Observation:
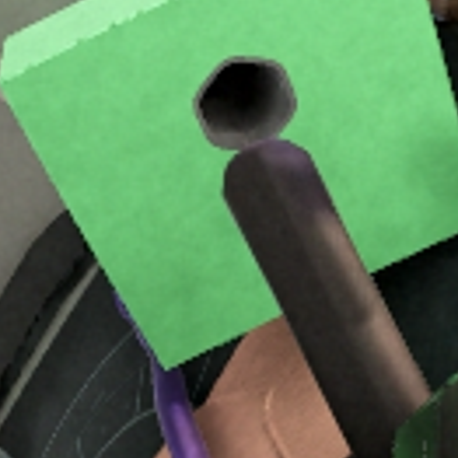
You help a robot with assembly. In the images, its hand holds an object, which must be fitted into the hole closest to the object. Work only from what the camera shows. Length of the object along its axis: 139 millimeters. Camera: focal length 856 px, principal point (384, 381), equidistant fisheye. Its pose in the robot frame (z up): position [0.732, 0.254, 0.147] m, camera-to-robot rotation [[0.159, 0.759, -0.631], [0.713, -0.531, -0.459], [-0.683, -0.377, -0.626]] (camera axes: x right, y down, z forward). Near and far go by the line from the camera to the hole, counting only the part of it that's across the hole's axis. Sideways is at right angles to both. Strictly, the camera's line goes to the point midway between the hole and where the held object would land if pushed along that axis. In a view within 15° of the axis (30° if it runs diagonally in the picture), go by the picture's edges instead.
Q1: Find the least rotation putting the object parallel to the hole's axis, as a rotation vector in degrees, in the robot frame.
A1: [5, -20, 12]

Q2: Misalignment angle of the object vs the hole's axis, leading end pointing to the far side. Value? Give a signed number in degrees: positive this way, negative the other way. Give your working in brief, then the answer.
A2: If it were straight, the object would be seen about 26° from end-on
It's seen about 50° from end-on
Its back end leans 50 - 26 = 24° to the far side, so its leading end points to the near side
Answer: -24

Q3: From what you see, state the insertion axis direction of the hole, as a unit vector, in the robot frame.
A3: [-0.96, -0.26, 0.00]

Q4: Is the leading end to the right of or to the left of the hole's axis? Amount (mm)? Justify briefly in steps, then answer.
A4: Leading end at (259, 163), hole at (245, 104)
Gap along the axis ≈ 30.5 mm
Pushed straight in, it lands at (229, 112)
Its miss has a component of 17.4 px left
Scale that way ≈ 4.47 px/mm
Offset = 17.4 / 4.47 = 3.9 mm
Answer: 3.9 mm left

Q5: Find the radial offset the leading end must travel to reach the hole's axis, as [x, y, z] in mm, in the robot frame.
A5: [-0.9, 3.3, -1.9]

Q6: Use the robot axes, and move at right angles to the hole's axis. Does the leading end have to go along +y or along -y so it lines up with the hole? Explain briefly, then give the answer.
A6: Move right ≈ 3.9 mm, along [-0.24, 0.89, -0.38]
Move to the far side ≈ 0.4 mm, along [0.10, -0.37, -0.93]
y: 3.9 × 0.89 + 0.4 × -0.37 = 3.3 mm
Answer: +y

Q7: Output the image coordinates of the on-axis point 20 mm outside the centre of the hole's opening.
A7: (265, 135)
